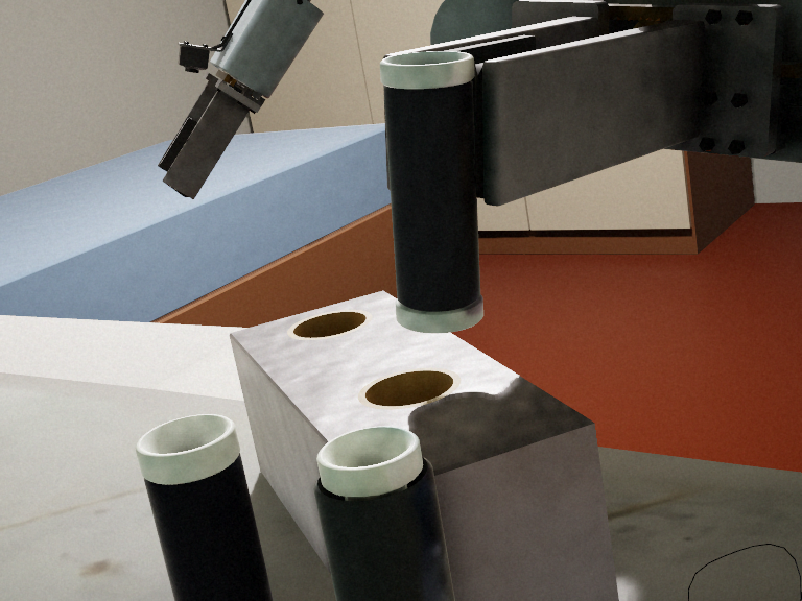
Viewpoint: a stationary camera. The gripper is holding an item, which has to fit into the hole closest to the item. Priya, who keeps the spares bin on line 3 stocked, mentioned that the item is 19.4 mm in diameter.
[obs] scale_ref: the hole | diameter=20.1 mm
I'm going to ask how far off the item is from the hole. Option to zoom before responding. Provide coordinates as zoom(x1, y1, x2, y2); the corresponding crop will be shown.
zoom(210, 0, 690, 480)
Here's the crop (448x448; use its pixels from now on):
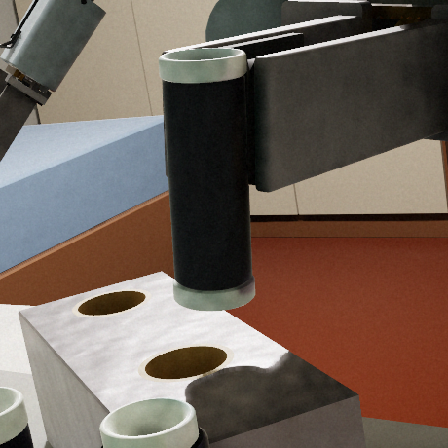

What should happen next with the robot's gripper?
Tilt the item's rear end 6 degrees left and 3 degrees away from the camera, pivoting on its lower end. Shift the item 9.5 mm left. Then guide it straight in.

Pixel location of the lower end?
x=214, y=296

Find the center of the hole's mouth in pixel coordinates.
x=185, y=362

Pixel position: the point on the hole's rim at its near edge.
x=187, y=377

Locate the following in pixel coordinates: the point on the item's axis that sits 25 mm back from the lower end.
x=209, y=195

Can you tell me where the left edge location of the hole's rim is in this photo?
x=144, y=369

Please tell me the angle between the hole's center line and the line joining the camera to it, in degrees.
69

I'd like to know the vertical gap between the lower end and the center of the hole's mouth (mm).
15.0

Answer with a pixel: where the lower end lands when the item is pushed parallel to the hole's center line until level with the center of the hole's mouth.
x=224, y=354

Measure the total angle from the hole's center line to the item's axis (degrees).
7
